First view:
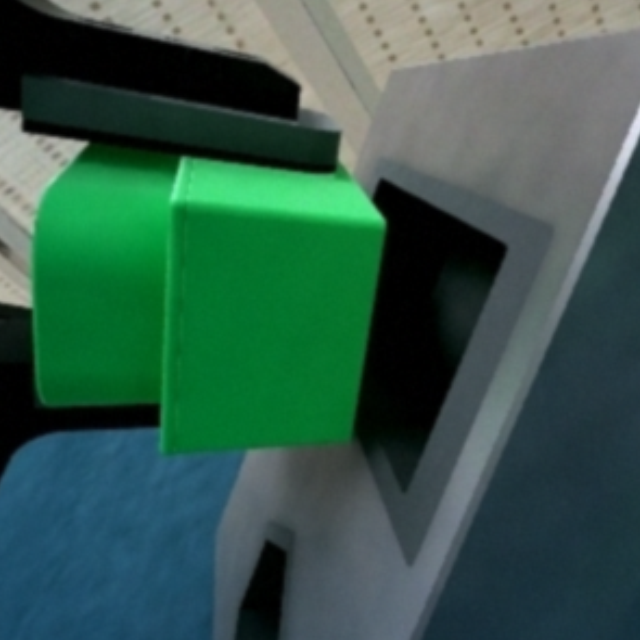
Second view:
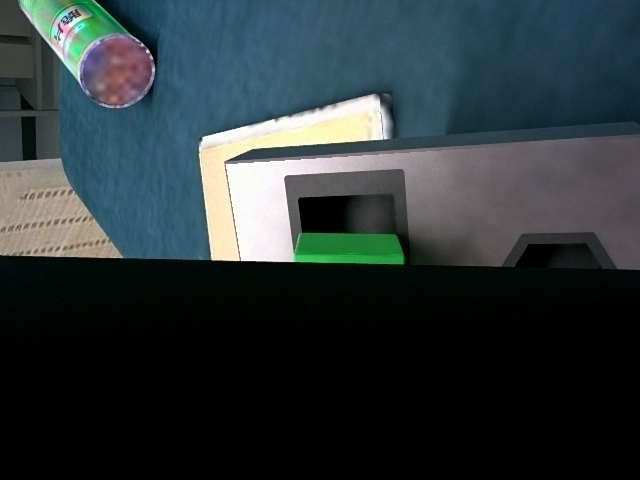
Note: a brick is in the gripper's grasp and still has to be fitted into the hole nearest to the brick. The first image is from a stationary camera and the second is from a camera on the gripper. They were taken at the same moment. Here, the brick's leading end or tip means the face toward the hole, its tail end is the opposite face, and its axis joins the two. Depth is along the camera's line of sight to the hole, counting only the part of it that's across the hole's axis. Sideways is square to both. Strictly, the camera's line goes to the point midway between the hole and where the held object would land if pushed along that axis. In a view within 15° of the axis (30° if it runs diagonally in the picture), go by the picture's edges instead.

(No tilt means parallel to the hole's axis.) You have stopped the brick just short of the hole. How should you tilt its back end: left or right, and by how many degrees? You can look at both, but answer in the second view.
Left, 11°
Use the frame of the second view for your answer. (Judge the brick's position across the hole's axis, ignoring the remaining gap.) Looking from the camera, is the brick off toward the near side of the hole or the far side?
Far side
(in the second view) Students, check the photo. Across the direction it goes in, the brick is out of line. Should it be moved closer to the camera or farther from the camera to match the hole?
Closer
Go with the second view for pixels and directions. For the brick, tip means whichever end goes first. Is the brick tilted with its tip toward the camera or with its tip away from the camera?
It's tilted 8° with its tip away from the camera.
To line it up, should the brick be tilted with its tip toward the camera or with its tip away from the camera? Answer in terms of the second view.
Tilt it 8° with its tip toward the camera.
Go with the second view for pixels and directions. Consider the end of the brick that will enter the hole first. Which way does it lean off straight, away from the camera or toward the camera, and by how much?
Away from the camera, 8°
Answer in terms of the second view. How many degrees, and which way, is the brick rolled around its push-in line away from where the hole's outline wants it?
7° clockwise.
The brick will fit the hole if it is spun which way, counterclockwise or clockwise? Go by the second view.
counterclockwise
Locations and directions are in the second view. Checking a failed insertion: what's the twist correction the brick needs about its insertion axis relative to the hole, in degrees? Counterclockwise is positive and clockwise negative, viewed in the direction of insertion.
7°
